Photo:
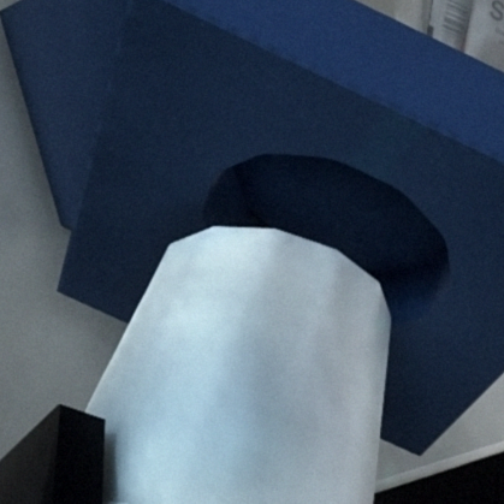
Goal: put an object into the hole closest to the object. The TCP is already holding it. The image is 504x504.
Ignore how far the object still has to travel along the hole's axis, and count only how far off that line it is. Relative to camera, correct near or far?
Near
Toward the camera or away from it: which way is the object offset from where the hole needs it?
Away
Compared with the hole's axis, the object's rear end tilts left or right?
Right
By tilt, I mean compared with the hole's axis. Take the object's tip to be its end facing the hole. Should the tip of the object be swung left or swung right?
It should be swung right.
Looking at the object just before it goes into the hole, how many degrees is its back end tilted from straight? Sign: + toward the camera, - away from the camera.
-4°
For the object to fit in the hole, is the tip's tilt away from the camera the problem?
No
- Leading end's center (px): (275, 290)
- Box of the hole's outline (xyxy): [202, 153, 451, 328]
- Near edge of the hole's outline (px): (359, 168)
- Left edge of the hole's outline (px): (203, 197)
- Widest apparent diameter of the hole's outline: 259 px
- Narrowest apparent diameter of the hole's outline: 154 px
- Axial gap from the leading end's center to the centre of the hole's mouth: 3 mm
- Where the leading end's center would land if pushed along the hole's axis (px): (282, 275)
